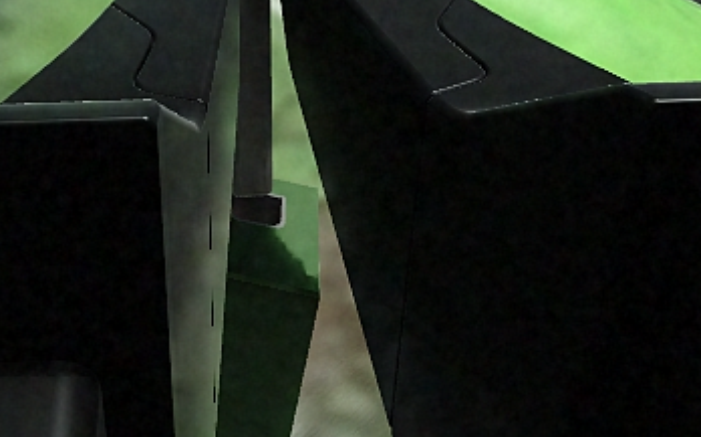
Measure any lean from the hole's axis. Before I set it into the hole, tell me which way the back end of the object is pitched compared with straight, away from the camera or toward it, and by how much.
Toward the camera by 2.4°
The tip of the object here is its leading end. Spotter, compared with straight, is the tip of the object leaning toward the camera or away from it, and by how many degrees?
Away from the camera, 2.4°
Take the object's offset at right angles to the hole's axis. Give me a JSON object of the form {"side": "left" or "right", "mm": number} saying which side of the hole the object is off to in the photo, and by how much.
{"side": "left", "mm": 1.5}
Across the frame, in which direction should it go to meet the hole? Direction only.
right
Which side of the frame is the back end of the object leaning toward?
Left
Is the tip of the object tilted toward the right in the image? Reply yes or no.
yes
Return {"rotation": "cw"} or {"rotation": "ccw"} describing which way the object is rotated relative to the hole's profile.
{"rotation": "ccw"}
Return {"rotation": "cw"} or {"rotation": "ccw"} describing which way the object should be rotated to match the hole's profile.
{"rotation": "cw"}
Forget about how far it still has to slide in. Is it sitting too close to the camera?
No
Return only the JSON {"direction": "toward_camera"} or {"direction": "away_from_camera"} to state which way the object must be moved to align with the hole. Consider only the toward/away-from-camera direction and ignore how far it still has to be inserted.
{"direction": "toward_camera"}
